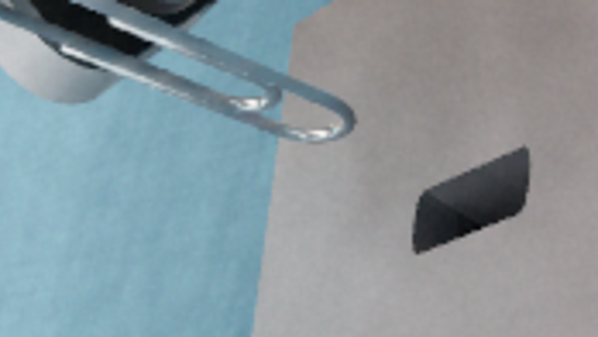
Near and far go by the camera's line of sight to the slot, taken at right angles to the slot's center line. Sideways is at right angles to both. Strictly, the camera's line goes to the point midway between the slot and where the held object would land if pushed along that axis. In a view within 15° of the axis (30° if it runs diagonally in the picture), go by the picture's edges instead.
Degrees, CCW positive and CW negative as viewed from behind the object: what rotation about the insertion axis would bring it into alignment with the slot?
6°
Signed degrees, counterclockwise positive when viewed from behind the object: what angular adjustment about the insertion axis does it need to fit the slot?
+6
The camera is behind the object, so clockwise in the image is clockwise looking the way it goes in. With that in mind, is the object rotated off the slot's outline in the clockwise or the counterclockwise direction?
It's rotated off in the clockwise direction.
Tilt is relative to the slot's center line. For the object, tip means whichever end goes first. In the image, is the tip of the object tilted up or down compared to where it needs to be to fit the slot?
up
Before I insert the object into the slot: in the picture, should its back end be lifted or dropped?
Lifted
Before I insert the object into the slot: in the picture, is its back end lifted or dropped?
Dropped
